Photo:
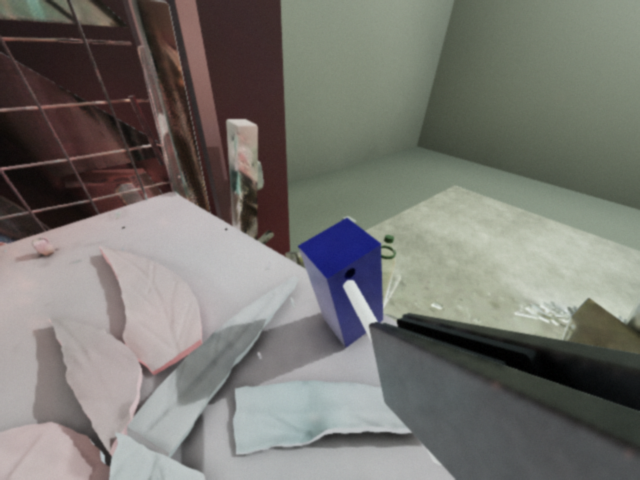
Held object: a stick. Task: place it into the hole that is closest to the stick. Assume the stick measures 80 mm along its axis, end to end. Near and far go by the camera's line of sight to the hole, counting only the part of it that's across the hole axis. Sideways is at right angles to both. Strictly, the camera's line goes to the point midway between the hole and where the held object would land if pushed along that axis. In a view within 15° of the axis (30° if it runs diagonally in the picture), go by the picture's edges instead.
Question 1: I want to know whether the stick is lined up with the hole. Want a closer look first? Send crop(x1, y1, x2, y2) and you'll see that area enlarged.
crop(300, 220, 400, 320)
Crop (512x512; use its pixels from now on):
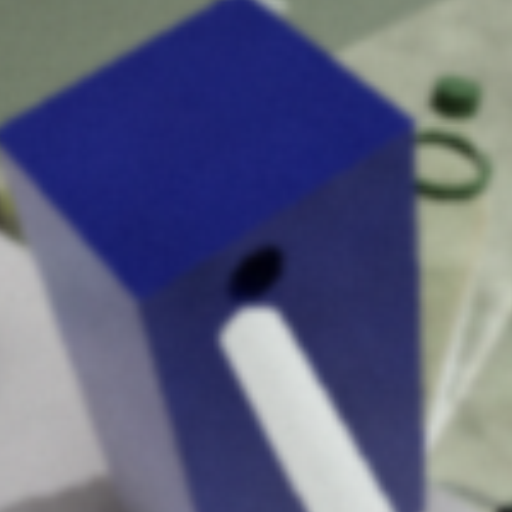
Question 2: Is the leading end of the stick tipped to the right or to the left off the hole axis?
Right
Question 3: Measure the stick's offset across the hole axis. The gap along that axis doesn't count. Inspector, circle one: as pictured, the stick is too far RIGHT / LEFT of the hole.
Left
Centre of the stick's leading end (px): (245, 321)
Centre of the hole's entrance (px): (256, 274)
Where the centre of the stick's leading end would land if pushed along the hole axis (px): (225, 300)
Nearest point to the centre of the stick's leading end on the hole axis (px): (276, 295)
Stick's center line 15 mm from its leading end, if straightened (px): (335, 416)
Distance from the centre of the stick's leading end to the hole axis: 0.4 cm
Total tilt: 14°
